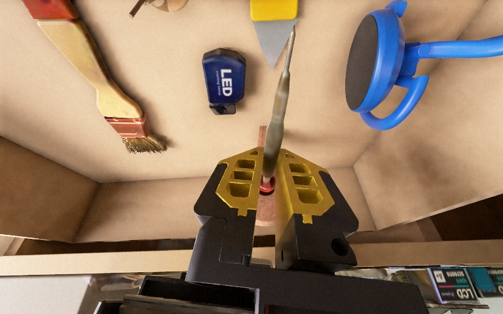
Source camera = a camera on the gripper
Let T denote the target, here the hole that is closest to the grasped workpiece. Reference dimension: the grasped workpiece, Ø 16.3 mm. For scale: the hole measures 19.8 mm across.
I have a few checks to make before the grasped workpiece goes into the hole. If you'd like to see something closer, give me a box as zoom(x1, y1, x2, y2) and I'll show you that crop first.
zoom(220, 120, 320, 220)
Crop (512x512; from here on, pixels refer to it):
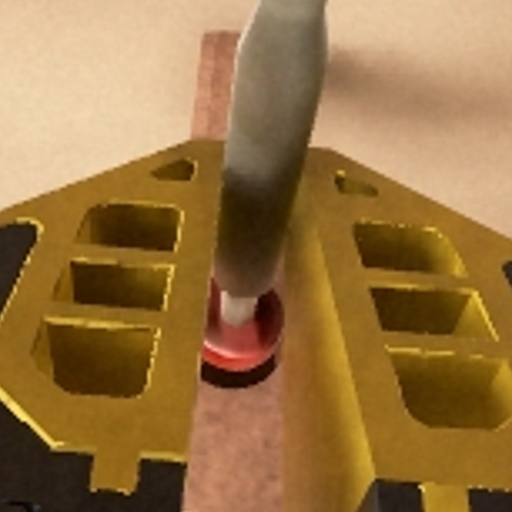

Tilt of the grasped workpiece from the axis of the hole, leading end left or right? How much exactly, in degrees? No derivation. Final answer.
right, 1 degree

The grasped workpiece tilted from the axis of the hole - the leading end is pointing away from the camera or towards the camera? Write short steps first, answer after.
Leading end at (234, 328)
50 mm back along its center line: (264, 158)
If it were straight, that would be at (265, 172)
The difference has a component of 14.3 px away from the camera
At about 6.43 px/mm, that's 14.3 / 6.43 = 2.2 mm
Its rear end leans asin(2.2 / 50) = 3° that way, so its leading end points towards the camera
So: towards

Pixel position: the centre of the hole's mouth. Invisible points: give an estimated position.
(230, 336)

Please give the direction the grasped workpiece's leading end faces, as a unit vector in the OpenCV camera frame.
[-0.01, 0.57, 0.82]

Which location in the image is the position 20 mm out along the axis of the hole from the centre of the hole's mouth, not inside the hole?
(240, 287)

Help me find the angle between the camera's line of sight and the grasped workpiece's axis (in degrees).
26 degrees

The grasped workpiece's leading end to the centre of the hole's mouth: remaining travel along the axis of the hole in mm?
4.5 mm

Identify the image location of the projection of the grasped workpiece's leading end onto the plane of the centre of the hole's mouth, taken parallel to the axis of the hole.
(232, 338)
